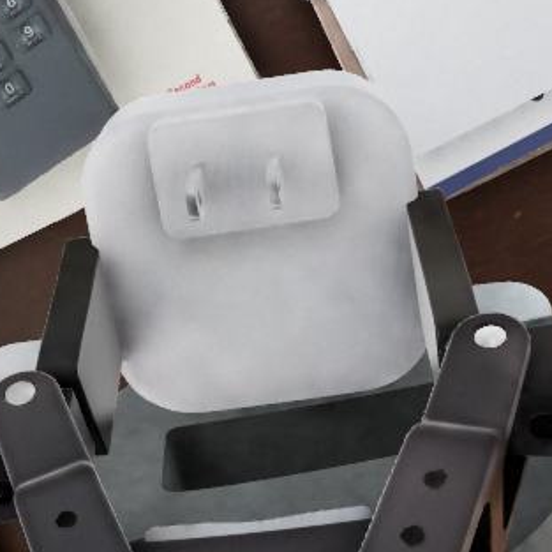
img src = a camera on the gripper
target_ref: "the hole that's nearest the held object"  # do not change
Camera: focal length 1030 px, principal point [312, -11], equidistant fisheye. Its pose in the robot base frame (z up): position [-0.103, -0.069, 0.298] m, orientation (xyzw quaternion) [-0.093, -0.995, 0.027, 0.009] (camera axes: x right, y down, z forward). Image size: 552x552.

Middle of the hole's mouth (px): [315, 436]
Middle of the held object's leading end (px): [282, 380]
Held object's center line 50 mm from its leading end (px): [241, 141]
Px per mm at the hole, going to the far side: 2.8
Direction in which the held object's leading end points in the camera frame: [0.14, 0.98, 0.13]
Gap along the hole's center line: 13 mm
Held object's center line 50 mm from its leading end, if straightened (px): [230, 147]
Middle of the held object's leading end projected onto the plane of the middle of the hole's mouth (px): [294, 432]
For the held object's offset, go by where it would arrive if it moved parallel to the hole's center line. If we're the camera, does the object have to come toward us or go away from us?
toward us
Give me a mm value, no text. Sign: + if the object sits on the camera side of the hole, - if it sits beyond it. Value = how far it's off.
-3
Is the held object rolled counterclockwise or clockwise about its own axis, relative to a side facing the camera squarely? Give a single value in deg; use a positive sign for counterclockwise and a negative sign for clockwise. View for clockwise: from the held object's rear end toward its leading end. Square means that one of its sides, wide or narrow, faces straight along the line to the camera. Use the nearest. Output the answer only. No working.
-5
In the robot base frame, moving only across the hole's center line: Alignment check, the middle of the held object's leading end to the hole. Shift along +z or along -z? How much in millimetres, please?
+z, 3 mm
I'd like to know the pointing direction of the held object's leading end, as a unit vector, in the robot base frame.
[0.04, 0.98, -0.19]
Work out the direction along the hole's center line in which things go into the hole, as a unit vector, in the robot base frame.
[0.00, 0.97, -0.23]
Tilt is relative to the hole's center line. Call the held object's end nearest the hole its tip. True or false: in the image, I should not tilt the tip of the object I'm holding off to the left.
True
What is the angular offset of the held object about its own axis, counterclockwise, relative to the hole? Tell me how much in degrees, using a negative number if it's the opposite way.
-2
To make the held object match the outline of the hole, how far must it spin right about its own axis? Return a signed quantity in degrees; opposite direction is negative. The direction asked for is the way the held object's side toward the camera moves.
2
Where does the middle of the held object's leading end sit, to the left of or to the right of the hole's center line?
Left
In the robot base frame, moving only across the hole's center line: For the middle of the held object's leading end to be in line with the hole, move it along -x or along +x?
-x
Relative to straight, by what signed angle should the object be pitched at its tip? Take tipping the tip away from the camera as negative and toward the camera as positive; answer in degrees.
-3°
